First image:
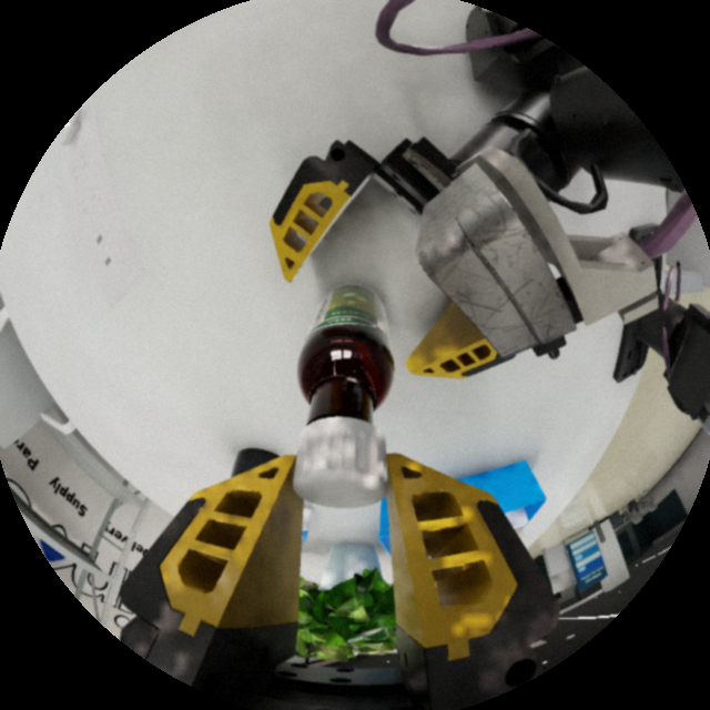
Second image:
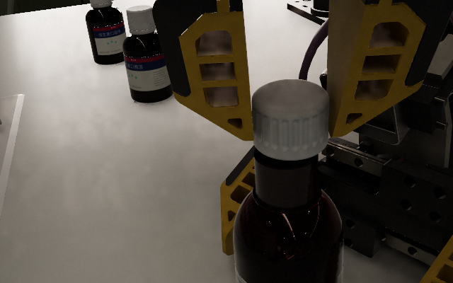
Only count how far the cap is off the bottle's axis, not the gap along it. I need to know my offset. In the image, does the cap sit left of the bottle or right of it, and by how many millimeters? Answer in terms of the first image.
Right of it, 2 mm

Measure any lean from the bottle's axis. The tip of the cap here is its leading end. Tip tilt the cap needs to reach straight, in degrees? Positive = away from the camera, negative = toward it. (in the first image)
+5°

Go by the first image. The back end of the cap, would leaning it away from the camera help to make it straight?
No

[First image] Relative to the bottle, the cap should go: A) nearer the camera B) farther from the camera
B

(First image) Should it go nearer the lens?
No

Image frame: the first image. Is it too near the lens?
Yes
